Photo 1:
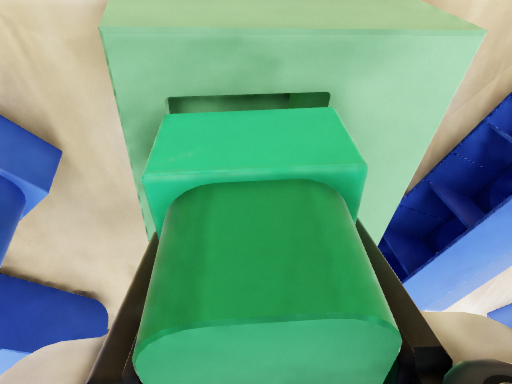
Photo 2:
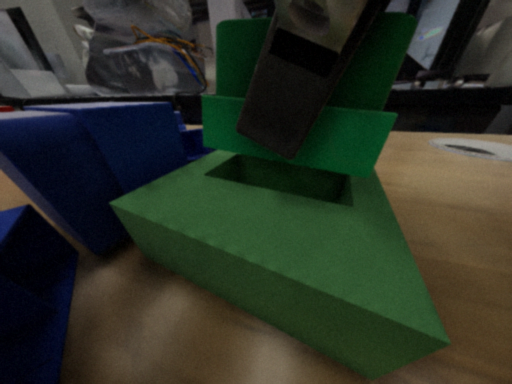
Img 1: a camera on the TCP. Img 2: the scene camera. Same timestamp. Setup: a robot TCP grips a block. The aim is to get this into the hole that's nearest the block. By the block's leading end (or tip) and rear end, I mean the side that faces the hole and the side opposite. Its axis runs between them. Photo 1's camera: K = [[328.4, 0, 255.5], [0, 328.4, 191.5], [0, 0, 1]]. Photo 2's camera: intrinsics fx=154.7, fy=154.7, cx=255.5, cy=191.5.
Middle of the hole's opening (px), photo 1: [244, 210]
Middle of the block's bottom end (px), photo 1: [254, 233]
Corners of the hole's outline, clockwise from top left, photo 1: [163, 97], [331, 91], [288, 272], [187, 287]
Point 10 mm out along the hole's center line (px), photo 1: [252, 239]
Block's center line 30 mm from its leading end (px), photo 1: [263, 363]
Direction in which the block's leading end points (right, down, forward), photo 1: [-0.06, -0.62, 0.78]
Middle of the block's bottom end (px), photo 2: [282, 153]
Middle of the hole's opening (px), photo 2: [277, 172]
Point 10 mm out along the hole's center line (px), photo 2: [278, 152]
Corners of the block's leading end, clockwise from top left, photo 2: [202, 146], [235, 139], [350, 159], [369, 179]
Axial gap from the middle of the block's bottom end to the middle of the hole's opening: 9.8 mm
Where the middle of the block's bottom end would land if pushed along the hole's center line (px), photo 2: [280, 173]
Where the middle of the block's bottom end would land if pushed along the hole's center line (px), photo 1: [246, 205]
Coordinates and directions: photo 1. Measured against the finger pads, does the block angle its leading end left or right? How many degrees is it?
0°
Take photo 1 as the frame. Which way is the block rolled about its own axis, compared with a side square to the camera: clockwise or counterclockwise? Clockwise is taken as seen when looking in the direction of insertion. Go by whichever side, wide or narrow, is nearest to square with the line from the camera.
Clockwise
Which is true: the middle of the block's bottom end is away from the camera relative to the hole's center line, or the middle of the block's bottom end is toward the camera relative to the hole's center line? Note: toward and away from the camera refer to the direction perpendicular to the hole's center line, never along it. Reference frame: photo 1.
Toward
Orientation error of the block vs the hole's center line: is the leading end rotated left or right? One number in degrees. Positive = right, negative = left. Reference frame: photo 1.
8
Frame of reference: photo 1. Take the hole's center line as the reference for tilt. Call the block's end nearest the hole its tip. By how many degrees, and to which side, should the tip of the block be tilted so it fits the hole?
8° to the left
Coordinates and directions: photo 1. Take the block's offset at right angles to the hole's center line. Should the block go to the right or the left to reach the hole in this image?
The left
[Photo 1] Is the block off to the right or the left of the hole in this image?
The right
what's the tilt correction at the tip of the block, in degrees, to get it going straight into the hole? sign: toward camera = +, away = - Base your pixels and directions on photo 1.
+6°
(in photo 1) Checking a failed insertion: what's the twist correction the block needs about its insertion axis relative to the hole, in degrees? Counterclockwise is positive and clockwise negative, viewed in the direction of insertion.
-5°
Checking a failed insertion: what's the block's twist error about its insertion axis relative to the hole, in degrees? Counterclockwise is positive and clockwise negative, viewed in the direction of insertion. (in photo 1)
5°
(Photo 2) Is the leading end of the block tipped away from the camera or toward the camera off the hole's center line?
Toward
